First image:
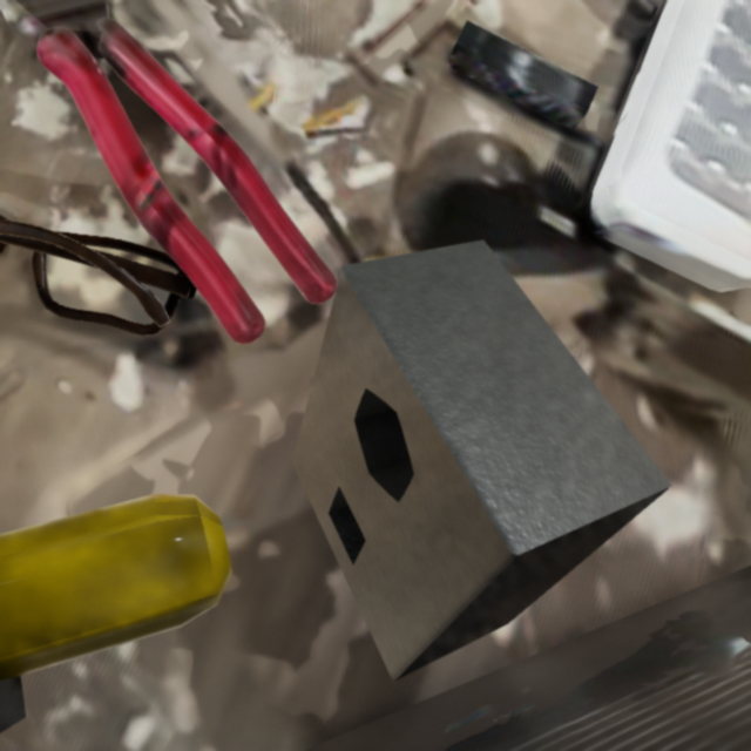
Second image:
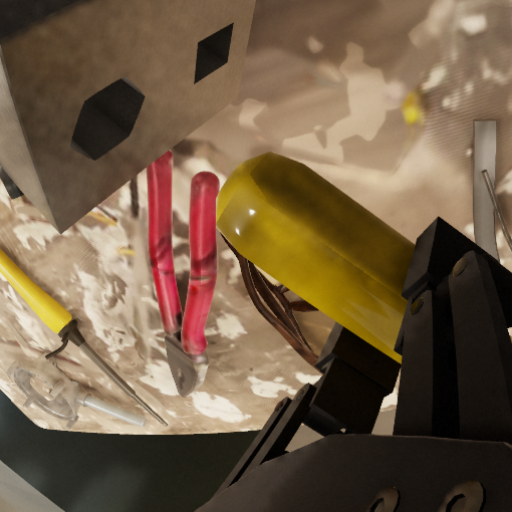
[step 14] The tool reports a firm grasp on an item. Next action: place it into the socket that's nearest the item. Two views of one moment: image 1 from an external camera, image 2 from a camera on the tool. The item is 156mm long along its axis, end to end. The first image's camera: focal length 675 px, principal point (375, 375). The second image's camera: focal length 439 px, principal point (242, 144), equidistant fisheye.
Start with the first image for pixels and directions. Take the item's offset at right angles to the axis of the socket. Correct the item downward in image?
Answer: No

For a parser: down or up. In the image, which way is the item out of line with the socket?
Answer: down

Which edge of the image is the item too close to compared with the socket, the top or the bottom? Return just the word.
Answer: bottom

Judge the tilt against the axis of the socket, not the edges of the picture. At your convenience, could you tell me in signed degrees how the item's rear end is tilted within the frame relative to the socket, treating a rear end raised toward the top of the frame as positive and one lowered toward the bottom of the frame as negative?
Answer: +5°

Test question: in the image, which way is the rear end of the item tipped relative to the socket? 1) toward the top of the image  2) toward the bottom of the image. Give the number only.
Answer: 1

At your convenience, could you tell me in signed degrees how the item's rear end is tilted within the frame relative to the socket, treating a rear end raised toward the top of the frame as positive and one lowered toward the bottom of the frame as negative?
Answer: +5°

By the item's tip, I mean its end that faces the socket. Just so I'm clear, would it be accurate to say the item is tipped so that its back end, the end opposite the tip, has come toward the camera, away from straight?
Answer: No

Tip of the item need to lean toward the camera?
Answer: No

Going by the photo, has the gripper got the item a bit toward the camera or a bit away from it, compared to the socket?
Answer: A bit toward the camera, 1.1 mm.

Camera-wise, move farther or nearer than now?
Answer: Farther

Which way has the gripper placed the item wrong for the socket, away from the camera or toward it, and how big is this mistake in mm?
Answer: Toward the camera, 1.1 mm.
